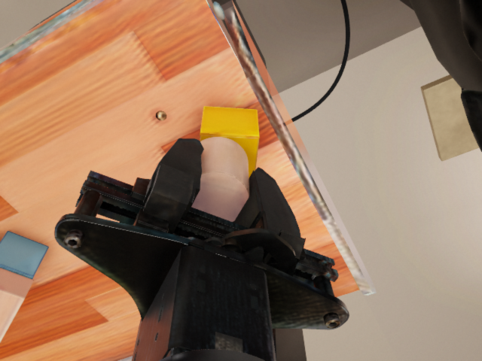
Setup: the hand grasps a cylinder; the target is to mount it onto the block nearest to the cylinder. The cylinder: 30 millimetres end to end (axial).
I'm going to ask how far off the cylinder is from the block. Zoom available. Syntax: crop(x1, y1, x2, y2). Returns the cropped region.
crop(140, 80, 300, 240)
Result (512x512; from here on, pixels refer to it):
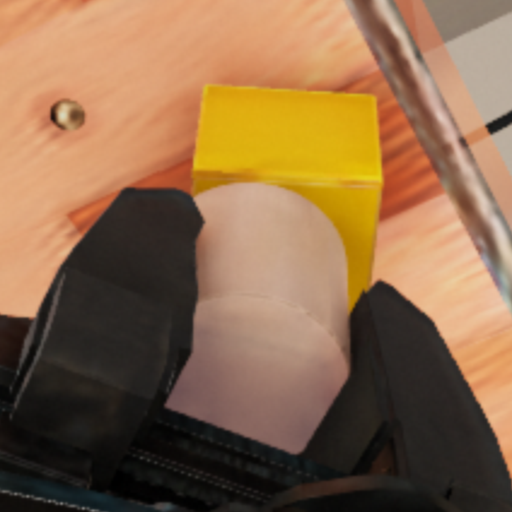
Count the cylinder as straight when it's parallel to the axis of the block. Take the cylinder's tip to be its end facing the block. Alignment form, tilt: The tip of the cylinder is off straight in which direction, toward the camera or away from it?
The tip is off straight by 1.6° away from the camera.
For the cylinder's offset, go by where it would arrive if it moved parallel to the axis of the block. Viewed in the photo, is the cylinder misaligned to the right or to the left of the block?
Left
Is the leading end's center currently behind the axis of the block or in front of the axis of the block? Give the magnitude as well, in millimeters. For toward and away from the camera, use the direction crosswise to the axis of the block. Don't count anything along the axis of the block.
in front, 2.5 mm
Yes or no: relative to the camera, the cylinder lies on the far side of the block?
No
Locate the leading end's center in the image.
[250, 264]
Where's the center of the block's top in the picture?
[282, 252]
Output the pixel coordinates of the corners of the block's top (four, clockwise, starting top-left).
[190, 169], [384, 181], [367, 328], [188, 317]
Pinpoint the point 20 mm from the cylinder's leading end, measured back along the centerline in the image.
[245, 340]
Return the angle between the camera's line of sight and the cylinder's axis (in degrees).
32.2°
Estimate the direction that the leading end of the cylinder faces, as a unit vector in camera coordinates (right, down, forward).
[-0.01, -0.57, 0.82]
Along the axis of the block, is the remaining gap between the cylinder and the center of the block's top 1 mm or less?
no
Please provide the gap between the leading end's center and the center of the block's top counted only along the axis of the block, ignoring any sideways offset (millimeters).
7.8 mm
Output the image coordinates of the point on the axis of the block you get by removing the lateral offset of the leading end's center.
[281, 280]
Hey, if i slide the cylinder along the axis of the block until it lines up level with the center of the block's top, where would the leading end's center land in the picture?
[252, 237]
